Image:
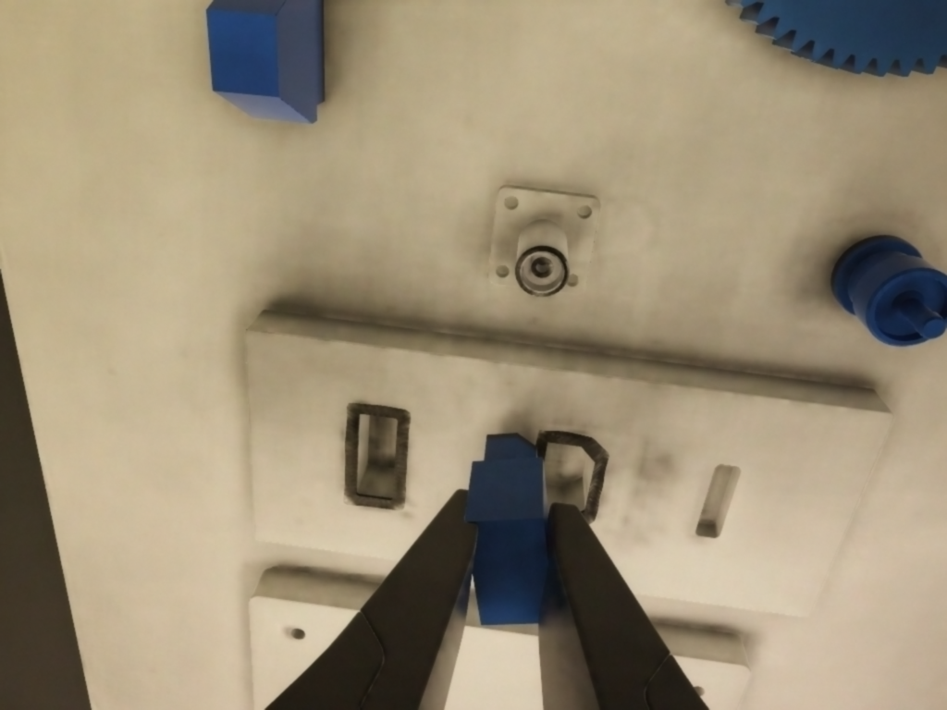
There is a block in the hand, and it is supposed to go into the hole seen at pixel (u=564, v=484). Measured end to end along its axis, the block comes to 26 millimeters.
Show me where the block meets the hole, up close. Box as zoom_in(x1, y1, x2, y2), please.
zoom_in(400, 350, 650, 600)
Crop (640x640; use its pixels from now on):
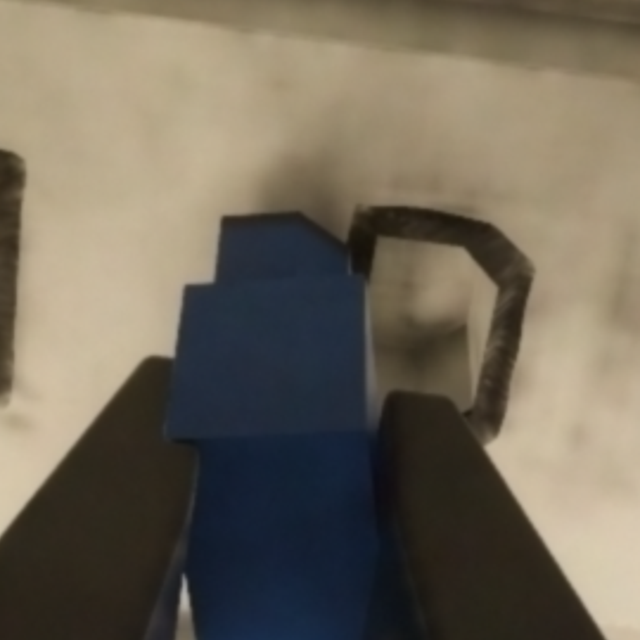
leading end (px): [295, 314]
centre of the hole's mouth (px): [420, 343]
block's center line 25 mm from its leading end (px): [283, 557]
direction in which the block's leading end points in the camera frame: [0.08, -0.45, 0.89]
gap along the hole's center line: 3.4 mm
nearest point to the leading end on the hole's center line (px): [421, 371]
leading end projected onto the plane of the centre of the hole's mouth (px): [296, 286]
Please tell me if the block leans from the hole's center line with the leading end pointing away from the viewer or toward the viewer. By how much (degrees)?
0°
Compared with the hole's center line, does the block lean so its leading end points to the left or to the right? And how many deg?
left, 1°
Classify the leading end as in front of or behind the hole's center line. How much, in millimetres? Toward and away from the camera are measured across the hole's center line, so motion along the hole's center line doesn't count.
in front, 4.8 mm
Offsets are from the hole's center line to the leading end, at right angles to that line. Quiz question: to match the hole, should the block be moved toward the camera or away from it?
Away from it
